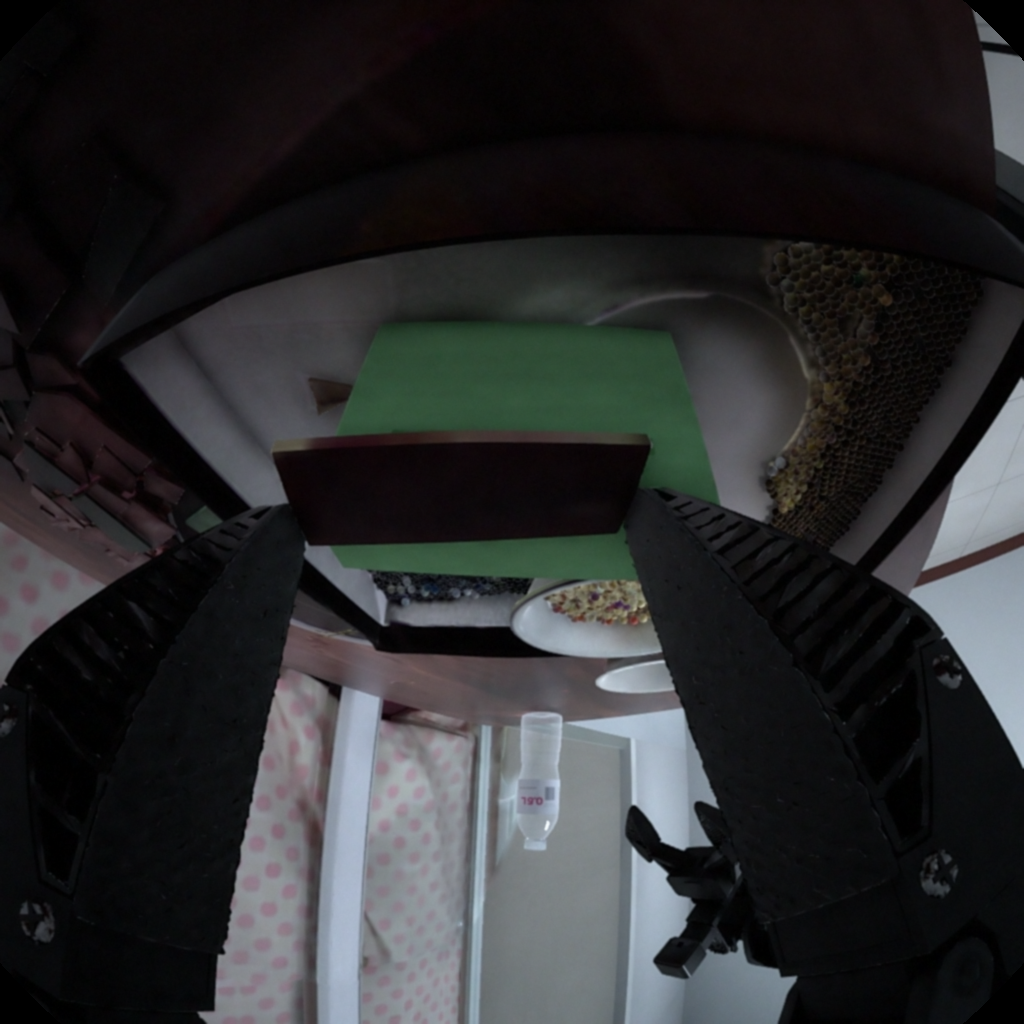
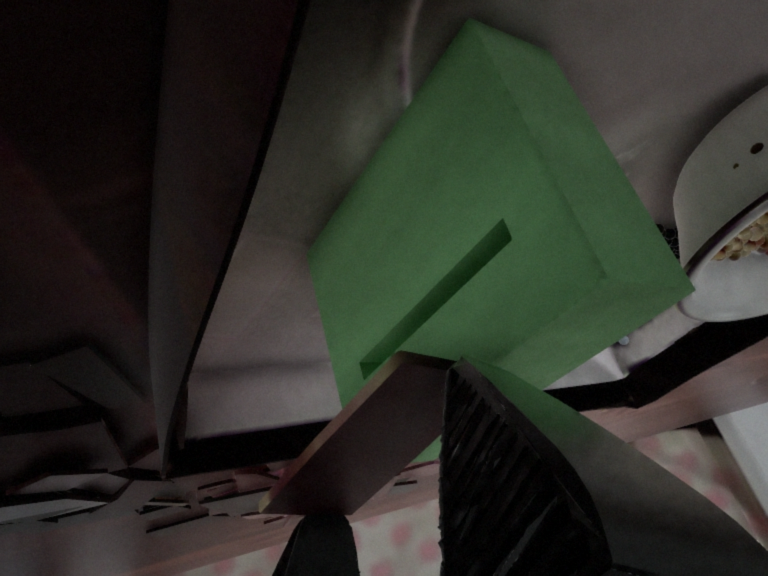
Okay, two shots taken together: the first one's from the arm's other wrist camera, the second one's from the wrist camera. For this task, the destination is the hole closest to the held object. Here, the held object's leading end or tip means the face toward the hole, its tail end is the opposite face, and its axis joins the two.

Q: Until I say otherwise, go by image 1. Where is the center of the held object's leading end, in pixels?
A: [462, 538]
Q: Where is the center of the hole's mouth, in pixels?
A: [521, 440]
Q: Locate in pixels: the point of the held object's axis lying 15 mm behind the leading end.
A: [460, 480]
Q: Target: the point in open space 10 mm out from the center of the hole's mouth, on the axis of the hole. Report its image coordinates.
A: [522, 408]
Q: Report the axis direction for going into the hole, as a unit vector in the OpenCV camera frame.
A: [0.00, 0.56, 0.83]
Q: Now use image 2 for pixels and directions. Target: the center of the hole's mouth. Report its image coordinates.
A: [423, 310]
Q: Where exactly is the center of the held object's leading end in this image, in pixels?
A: [416, 452]
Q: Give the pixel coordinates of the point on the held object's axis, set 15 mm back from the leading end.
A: [356, 447]
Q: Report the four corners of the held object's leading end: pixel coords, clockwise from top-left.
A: [350, 505], [498, 372], [502, 383], [351, 515]
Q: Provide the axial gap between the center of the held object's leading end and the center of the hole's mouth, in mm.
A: 6
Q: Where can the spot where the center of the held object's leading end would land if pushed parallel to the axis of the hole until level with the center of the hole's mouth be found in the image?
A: [438, 450]
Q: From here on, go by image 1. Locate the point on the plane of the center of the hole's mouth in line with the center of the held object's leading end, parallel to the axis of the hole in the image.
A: [464, 554]
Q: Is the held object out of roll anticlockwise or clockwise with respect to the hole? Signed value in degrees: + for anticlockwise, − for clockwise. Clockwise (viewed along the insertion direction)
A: +7.4
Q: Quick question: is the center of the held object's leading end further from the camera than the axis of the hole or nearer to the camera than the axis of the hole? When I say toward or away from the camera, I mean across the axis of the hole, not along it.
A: Nearer
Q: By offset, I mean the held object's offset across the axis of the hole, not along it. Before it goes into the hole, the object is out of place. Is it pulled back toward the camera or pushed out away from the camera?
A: Pulled back
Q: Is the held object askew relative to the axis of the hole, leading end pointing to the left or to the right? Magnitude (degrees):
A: 4.0 degrees left
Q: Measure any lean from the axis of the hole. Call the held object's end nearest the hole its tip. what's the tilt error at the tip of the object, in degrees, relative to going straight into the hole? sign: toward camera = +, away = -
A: +7.1°
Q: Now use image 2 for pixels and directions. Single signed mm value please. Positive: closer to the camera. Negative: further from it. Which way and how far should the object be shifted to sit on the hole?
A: -4
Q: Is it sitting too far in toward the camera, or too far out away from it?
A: Too far in toward the camera
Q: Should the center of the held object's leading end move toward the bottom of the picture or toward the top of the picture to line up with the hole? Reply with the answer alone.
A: Up
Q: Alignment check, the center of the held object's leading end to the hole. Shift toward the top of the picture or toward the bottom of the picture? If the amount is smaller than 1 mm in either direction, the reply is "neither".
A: Up
